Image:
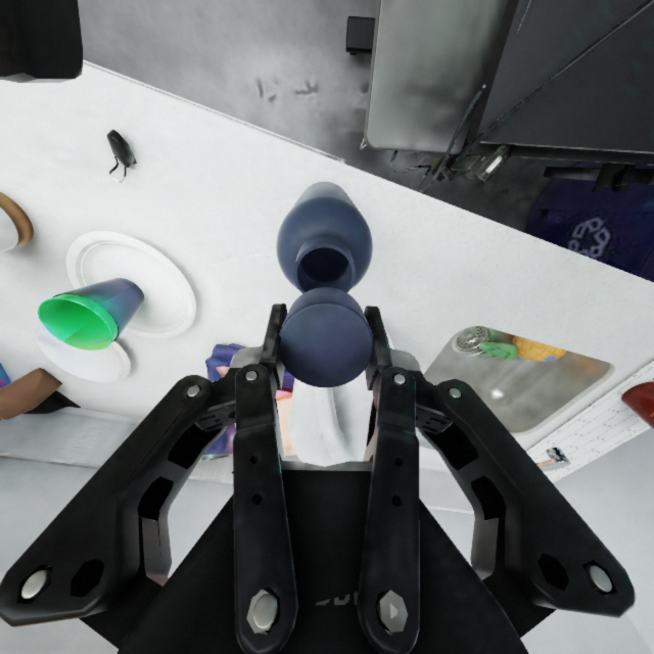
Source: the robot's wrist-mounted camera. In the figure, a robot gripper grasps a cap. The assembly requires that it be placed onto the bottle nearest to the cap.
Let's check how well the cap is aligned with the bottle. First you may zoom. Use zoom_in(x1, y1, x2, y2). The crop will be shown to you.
zoom_in(200, 230, 410, 440)
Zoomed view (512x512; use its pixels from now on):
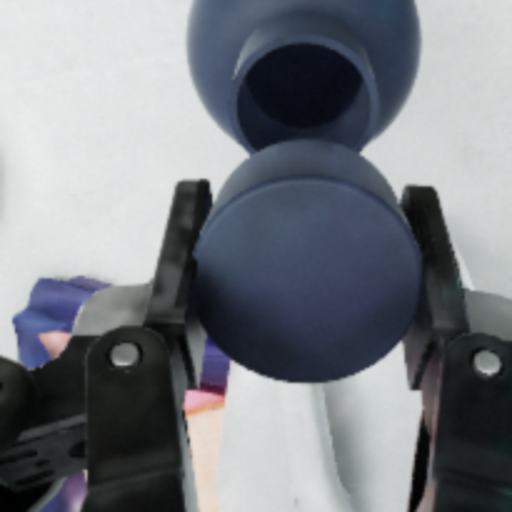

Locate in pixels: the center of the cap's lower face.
[306, 231]

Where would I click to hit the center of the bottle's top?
[303, 110]

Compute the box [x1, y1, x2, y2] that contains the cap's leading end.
[211, 138, 401, 313]

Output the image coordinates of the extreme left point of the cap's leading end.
[211, 231]

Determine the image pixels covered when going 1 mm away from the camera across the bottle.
3.9

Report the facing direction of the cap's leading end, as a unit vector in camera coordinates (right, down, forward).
[-0.01, -0.38, 0.92]

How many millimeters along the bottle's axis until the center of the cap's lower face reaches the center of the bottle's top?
25 mm

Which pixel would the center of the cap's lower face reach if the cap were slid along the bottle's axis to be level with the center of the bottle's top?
[306, 176]

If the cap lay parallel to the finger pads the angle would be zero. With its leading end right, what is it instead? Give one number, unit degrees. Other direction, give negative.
1

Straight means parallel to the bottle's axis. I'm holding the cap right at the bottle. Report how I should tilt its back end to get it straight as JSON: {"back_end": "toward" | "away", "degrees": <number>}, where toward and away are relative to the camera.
{"back_end": "away", "degrees": 12}

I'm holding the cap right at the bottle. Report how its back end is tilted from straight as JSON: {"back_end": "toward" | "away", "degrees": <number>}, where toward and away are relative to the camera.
{"back_end": "toward", "degrees": 12}

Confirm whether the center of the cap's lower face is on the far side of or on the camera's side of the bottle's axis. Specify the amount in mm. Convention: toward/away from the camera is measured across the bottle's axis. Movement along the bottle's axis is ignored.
far side, 18 mm

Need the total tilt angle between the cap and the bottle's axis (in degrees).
12°
